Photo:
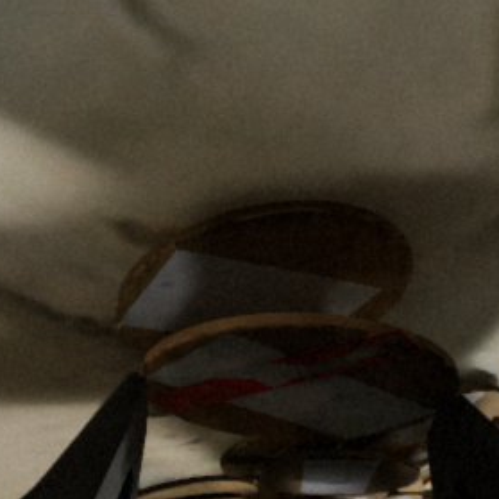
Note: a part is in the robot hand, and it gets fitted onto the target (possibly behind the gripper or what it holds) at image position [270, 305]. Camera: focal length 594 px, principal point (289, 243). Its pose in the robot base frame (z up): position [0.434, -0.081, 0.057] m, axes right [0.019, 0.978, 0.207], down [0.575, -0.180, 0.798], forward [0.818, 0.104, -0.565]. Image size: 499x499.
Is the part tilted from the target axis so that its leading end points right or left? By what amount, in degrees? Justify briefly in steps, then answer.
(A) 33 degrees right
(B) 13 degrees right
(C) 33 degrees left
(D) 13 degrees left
Leading end at (299, 384)
10 mm back along its center line: (298, 441)
If it were straight, that would be at (311, 439)
The difference has a component of 13.6 px left
At about 5.86 px/mm, that's 13.6 / 5.86 = 2.3 mm
Its back end leans asin(2.3 / 10) = 13° that way, so its leading end points right
Answer: B
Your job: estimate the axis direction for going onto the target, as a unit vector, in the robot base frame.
[0.00, 0.00, -1.00]
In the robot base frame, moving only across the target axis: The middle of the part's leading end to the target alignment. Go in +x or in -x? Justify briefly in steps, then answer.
Move right ≈ -1.9 mm, along [-0.07, 1.00, 0.00]
Move away from the camera ≈ -4.3 mm, along [1.00, 0.07, 0.00]
x: -1.9 × -0.07 + -4.3 × 1.0 = -4.2 mm
Answer: -x
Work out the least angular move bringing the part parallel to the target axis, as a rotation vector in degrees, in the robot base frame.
[-13, -1, 0]
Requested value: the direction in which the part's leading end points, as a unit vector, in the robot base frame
[-0.01, 0.23, -0.97]
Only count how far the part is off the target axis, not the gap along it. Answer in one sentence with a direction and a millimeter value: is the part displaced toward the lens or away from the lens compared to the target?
It is displaced 4.3 mm away from the lens.
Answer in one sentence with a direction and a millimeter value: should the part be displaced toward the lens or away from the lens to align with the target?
It should be displaced 4.3 mm toward the lens.
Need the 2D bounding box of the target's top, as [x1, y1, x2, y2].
[116, 211, 411, 371]
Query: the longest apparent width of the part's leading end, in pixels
316 px
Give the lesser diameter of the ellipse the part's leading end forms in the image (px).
119 px
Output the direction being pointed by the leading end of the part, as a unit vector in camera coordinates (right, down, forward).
[0.03, -0.82, 0.56]
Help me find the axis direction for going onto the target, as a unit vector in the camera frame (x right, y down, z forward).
[-0.21, -0.80, 0.57]
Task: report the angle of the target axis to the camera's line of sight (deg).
61 degrees
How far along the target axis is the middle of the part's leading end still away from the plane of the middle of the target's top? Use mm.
14.7 mm
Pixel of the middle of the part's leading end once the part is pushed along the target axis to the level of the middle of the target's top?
(282, 314)
